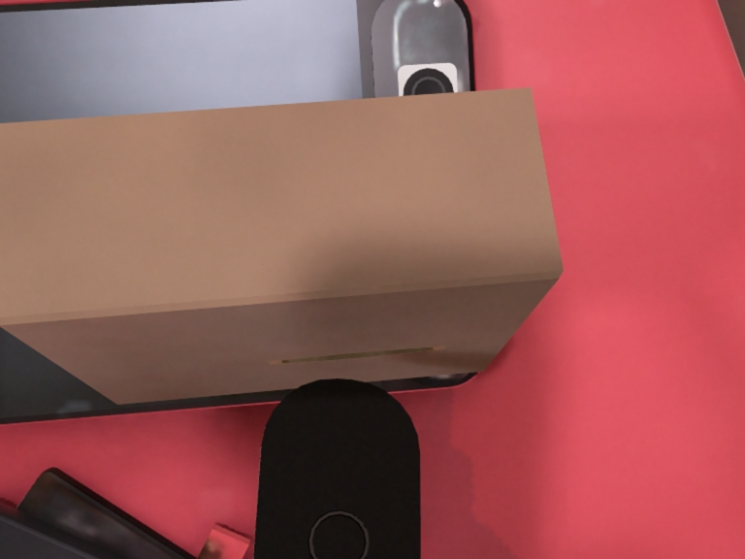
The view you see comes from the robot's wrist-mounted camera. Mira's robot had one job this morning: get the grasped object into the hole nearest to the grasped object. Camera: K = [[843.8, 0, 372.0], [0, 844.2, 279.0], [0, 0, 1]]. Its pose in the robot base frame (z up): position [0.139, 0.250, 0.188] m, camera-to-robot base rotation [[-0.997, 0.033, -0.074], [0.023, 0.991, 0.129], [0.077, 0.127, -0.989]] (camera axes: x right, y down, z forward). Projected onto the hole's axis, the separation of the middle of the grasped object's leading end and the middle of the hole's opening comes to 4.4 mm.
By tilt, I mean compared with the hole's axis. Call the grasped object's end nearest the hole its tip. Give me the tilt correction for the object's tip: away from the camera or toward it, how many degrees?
Toward the camera, 6°
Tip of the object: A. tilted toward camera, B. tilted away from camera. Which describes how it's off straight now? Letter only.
B
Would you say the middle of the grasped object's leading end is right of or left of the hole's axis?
Left
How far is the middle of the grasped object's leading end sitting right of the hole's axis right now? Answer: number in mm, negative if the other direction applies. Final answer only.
-2.0
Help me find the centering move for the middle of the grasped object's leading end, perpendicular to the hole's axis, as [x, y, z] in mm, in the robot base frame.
[-2.4, 3.2, -7.1]
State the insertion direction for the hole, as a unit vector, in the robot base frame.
[0.05, -0.90, -0.42]
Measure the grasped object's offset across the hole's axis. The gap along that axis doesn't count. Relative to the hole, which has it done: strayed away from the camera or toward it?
toward
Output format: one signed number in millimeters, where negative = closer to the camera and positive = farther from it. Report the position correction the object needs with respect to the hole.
7.9
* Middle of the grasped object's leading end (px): x=343, y=380
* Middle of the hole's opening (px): x=358, y=355
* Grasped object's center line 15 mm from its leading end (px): x=339, y=516
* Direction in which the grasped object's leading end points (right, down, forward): [0.02, -0.92, 0.40]
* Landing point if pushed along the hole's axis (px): x=340, y=342
